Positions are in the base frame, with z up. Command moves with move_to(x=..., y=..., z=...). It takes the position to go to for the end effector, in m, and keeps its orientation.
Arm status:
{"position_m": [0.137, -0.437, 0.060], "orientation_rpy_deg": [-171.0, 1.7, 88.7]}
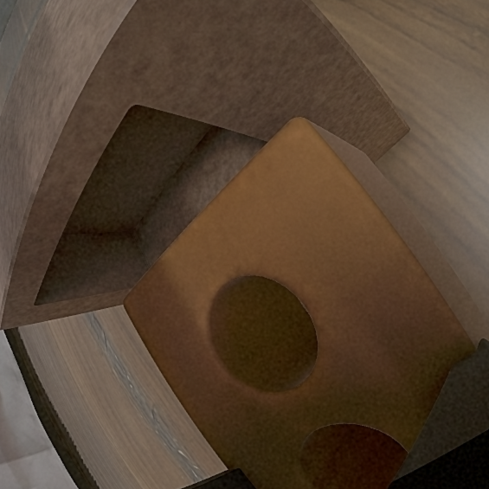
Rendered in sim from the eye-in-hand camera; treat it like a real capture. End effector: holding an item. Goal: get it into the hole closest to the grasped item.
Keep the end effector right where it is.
move_to(x=0.137, y=-0.437, z=0.060)
